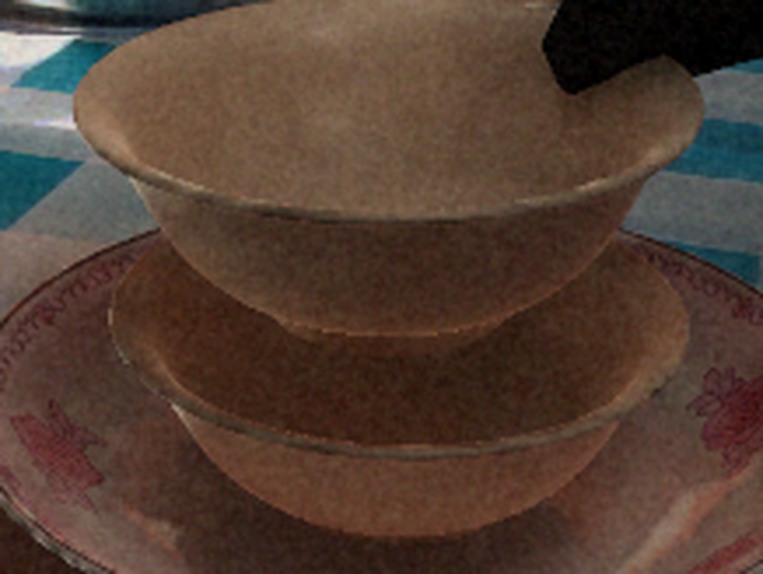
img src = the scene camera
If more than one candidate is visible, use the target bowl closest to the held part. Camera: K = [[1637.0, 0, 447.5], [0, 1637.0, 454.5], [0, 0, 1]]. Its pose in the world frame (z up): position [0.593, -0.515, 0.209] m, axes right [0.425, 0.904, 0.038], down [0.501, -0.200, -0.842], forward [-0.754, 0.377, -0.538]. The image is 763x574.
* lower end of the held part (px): (391,297)
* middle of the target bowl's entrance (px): (404,302)
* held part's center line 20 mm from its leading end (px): (390,204)
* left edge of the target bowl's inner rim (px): (135,294)
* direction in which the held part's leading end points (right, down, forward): [-0.01, 0.84, 0.54]
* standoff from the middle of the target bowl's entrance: 2.9 mm
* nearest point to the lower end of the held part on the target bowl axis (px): (404,289)
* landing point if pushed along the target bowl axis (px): (391,310)
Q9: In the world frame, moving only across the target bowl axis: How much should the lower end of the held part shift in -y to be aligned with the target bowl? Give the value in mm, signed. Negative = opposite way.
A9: -3.8
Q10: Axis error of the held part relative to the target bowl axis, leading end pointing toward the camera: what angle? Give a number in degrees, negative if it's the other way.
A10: 0
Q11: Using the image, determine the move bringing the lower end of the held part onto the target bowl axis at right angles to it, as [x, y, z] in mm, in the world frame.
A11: [-2.3, 3.8, 0.0]
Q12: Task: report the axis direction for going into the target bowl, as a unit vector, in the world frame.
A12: [0.00, 0.00, -1.00]
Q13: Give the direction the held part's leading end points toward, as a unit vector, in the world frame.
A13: [0.01, 0.02, -1.00]
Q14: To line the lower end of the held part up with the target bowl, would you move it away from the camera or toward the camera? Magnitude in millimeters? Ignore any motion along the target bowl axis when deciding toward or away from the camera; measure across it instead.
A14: 3.7 mm away
